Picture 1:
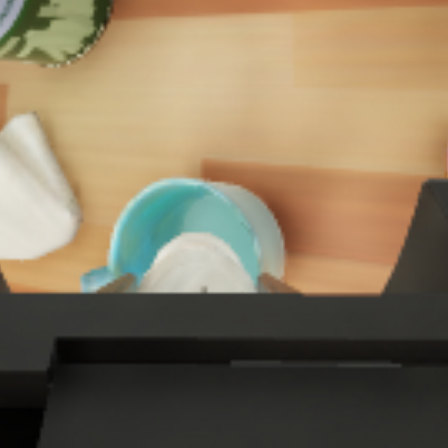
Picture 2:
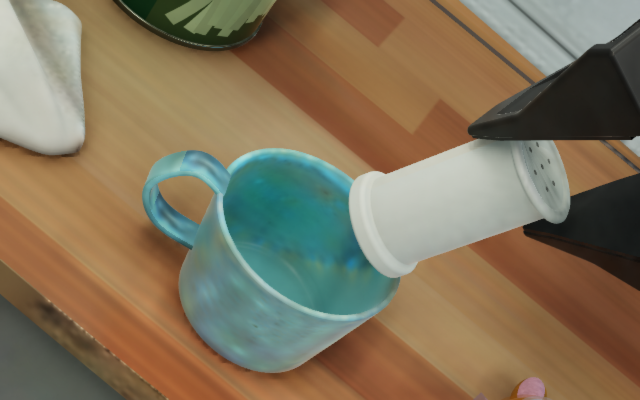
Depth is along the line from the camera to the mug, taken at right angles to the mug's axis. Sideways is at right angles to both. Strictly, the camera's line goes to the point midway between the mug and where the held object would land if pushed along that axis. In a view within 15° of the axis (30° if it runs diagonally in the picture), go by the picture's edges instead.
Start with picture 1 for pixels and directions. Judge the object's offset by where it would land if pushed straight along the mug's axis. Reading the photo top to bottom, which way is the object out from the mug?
Toward the bottom
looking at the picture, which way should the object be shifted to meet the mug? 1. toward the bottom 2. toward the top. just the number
2
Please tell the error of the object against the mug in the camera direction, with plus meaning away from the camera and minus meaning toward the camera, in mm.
-11.7 mm
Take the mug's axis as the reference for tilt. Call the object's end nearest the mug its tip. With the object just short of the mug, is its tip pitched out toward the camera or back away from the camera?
Back away from the camera
